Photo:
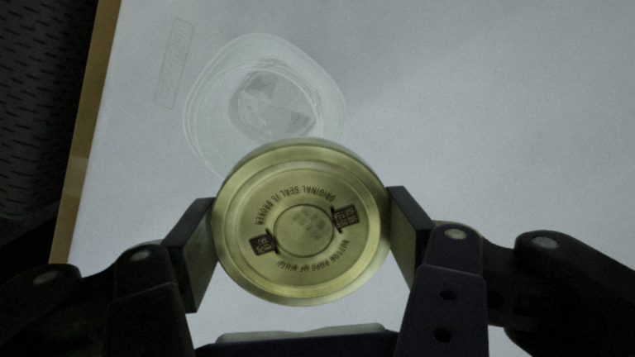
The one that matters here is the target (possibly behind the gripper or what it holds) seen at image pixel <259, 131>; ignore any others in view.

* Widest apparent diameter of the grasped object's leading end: 172 px
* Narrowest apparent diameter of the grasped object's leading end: 153 px
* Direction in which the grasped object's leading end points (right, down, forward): [-0.05, -0.35, 0.94]
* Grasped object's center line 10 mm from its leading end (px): [303, 232]
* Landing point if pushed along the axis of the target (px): [302, 196]
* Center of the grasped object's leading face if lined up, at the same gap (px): [251, 141]
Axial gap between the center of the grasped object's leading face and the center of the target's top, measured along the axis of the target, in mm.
Unclear from nearly end-on: about 17 to 33 mm. A look from the side would settle it.
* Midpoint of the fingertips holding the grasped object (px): [302, 208]
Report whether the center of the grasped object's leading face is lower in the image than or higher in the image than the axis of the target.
Lower
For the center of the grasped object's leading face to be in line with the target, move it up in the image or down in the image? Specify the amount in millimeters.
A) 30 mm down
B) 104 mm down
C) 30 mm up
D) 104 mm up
C
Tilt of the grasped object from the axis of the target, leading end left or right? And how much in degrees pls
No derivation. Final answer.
0°
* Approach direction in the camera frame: [-0.06, -0.28, 0.96]
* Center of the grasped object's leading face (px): [303, 219]
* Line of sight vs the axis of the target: 10°
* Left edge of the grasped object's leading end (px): [216, 221]
